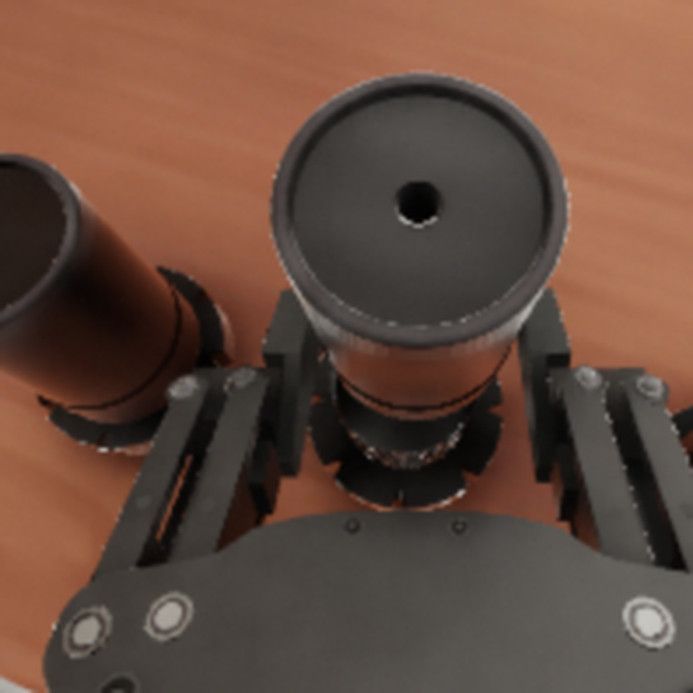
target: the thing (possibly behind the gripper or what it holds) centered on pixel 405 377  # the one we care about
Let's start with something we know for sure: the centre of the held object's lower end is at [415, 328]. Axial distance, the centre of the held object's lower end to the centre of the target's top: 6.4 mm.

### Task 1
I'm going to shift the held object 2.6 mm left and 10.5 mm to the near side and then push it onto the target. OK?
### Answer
Not yet. Tilt the held object's upper end 5° to the far side, pivoting on its lower end. Then make that move, and push it straight on.
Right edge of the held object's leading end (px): [505, 327]
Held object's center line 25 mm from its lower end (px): [416, 299]
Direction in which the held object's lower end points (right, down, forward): [0.02, 0.33, 0.94]
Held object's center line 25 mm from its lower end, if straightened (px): [416, 288]
